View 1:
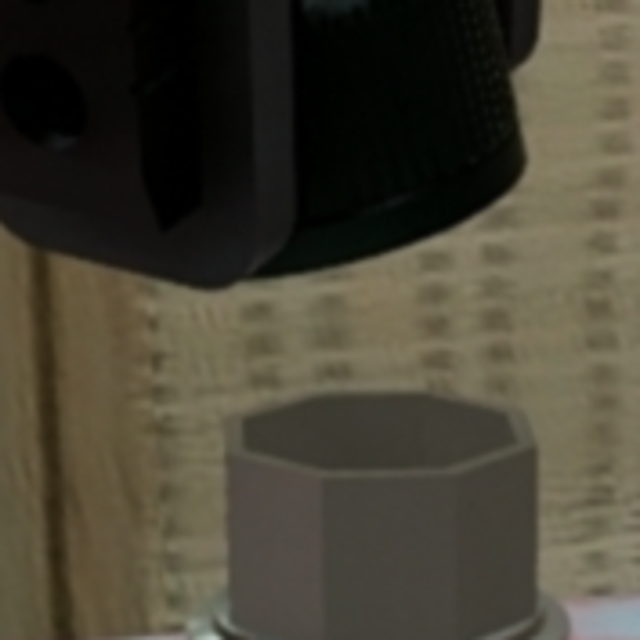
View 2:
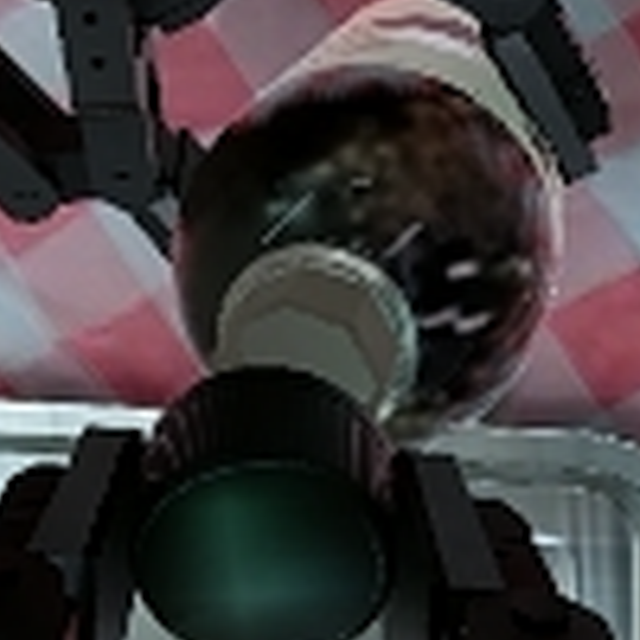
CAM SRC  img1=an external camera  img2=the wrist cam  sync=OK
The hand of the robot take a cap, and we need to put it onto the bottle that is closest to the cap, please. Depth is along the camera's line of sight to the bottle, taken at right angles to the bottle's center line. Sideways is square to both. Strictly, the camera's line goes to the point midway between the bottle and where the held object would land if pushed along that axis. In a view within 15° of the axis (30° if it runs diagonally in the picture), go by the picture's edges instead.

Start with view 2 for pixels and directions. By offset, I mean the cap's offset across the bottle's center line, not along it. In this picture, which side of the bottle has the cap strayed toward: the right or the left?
It has strayed toward the right.
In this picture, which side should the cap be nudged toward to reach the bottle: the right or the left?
It should be nudged toward the left.
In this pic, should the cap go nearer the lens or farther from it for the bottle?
Nearer
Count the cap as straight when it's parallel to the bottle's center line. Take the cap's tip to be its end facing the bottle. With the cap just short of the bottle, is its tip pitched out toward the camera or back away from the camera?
Out toward the camera
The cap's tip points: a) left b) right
a
